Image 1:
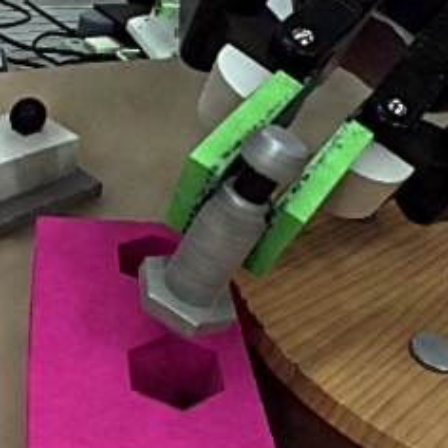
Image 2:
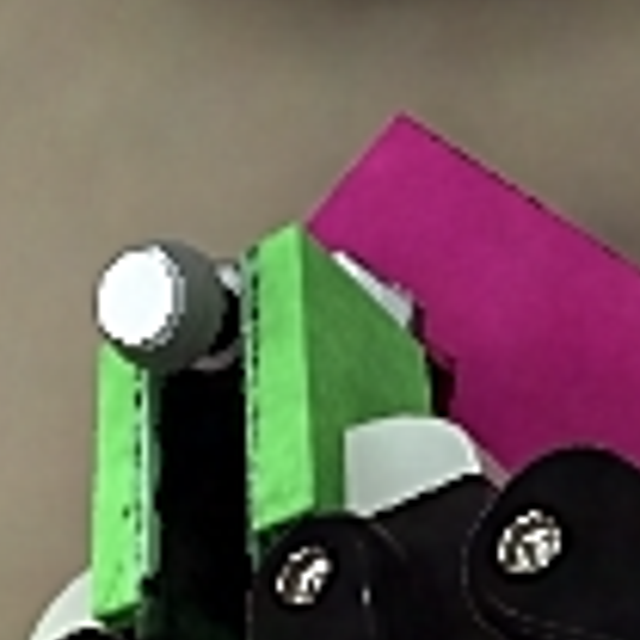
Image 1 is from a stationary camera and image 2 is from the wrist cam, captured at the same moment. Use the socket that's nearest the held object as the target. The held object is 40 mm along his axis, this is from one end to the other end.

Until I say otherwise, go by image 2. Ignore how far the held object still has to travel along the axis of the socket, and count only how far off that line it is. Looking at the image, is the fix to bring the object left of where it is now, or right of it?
The fix is to bring it left.
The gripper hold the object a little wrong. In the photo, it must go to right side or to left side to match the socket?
Left side
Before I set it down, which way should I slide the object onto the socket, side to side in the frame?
Left
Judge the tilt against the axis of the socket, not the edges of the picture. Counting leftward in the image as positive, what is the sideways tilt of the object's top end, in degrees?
12°
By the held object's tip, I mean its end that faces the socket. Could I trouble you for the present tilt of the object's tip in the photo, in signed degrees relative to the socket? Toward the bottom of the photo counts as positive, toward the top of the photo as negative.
-11°
